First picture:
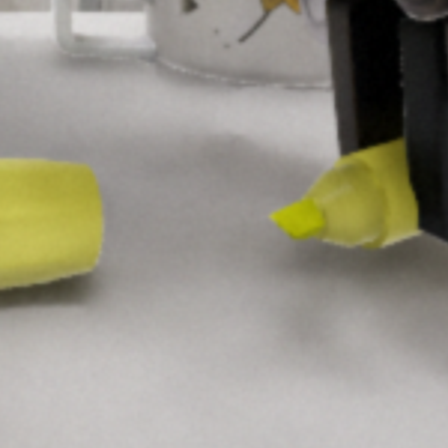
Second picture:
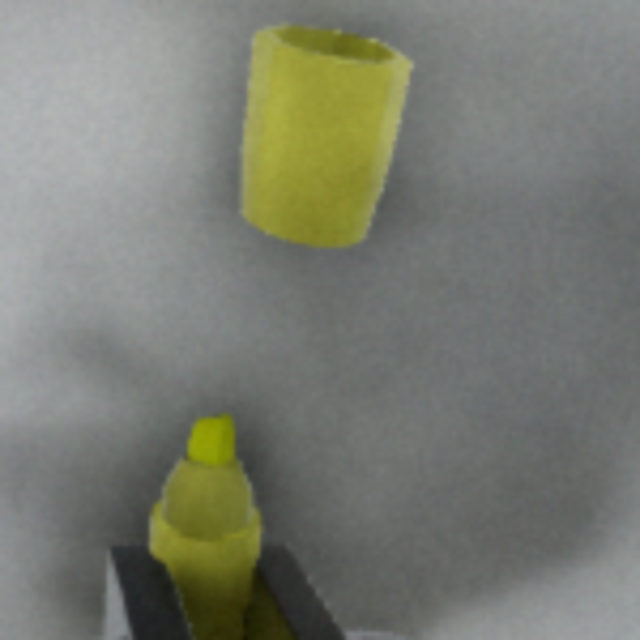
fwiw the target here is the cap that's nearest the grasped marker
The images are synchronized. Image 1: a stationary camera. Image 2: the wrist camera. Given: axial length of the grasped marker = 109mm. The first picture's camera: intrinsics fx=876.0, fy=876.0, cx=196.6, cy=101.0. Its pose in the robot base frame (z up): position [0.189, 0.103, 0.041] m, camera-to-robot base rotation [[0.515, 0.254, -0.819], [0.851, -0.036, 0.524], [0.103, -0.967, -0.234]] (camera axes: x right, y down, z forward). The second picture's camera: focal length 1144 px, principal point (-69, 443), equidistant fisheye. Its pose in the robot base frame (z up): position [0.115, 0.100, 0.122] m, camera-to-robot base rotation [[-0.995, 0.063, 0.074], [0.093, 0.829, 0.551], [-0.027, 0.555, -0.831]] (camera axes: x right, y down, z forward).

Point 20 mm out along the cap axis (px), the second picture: (276, 359)
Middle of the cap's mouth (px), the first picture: (86, 217)

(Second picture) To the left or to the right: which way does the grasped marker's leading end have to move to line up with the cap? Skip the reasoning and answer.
Right
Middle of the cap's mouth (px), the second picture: (303, 221)
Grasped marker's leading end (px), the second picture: (217, 411)

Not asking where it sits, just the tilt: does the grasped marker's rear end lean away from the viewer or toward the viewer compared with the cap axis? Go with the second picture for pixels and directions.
Toward

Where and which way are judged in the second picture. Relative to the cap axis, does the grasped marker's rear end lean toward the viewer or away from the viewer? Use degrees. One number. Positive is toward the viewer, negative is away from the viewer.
9
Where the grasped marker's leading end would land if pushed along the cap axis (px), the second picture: (252, 215)
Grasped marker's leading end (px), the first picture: (275, 225)
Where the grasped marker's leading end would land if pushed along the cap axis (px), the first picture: (99, 238)
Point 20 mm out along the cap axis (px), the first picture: (206, 209)
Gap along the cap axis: 29.1 mm
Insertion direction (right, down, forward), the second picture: [0.04, -0.83, -0.55]
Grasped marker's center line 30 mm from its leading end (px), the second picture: (202, 601)

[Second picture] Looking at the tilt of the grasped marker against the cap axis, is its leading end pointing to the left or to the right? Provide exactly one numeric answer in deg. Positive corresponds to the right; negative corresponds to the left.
-7

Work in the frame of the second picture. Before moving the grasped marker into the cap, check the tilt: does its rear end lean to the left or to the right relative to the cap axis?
Right
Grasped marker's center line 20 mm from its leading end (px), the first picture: (376, 193)

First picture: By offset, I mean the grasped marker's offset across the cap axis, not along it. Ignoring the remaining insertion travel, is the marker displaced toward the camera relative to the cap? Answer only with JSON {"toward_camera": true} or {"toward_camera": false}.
{"toward_camera": true}

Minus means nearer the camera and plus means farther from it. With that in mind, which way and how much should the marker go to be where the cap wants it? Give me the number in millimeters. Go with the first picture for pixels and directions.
+5.8 mm
